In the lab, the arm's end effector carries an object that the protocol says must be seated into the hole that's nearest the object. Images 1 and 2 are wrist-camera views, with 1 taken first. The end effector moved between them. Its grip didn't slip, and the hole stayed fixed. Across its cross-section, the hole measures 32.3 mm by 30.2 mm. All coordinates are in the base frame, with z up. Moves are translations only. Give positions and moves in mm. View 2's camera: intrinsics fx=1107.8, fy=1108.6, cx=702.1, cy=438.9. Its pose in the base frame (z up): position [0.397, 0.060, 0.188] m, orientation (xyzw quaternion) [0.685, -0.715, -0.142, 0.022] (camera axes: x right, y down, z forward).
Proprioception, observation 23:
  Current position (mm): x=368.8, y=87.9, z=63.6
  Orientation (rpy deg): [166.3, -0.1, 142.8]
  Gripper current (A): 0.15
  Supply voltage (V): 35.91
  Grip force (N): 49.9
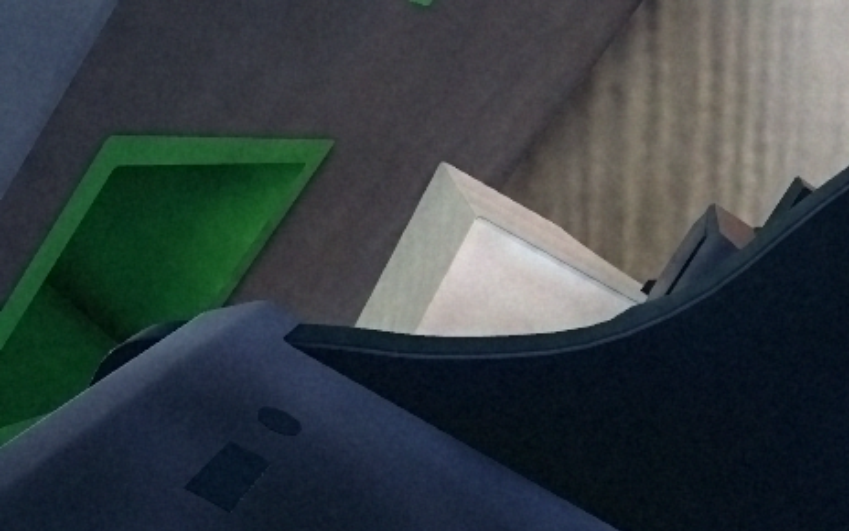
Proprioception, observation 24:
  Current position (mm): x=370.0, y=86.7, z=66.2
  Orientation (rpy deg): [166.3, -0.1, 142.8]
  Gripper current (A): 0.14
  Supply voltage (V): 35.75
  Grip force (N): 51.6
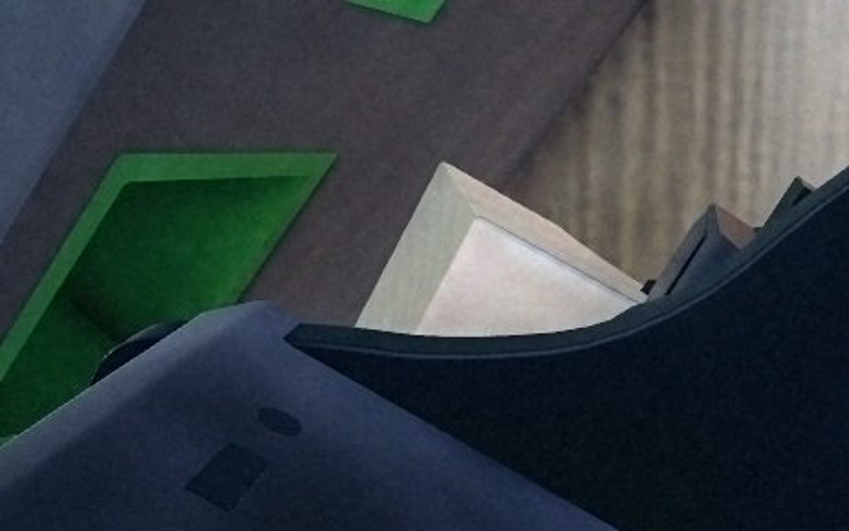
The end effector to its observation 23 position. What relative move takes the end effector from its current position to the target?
x=-1.2, y=1.2, z=-2.6
